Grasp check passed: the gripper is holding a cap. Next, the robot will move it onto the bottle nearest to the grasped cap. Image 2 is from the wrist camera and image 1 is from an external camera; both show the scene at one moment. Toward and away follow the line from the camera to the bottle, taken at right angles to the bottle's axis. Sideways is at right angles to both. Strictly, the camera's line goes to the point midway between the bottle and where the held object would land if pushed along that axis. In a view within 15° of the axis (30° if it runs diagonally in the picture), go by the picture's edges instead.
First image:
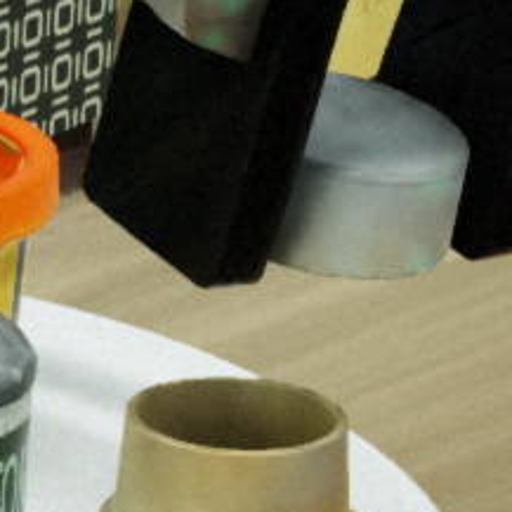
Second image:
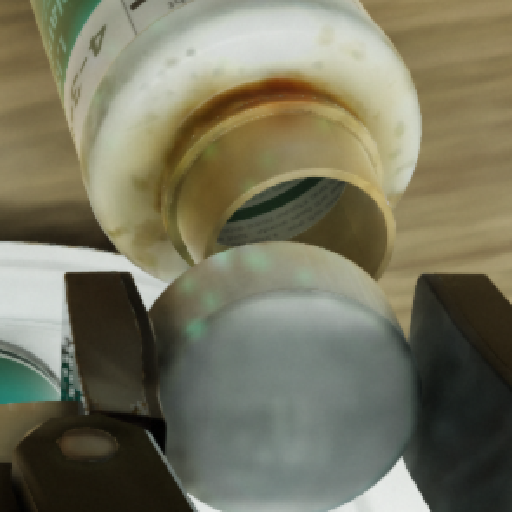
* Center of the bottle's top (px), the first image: [237, 413]
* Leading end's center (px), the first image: [310, 223]
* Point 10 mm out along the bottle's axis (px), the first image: [243, 318]
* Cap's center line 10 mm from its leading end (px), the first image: [333, 131]
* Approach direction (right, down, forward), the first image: [-0.04, 0.92, 0.38]
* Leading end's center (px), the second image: [264, 358]
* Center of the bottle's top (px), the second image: [300, 251]
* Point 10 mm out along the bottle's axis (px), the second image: [325, 303]
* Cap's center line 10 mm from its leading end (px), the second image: [283, 406]
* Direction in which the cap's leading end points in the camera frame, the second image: [0.02, -0.43, 0.90]
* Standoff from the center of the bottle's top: 18.1 mm
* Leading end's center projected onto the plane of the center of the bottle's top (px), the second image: [224, 260]
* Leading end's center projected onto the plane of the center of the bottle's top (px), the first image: [298, 395]

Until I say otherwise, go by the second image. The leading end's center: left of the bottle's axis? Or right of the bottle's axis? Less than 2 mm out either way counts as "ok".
Left

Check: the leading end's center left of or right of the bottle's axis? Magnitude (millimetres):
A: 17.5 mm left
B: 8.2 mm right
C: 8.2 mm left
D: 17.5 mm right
C

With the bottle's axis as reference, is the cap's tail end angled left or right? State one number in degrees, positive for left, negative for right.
0

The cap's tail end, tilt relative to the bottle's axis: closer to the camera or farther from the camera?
Closer

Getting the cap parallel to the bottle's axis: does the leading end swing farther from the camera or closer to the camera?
Closer
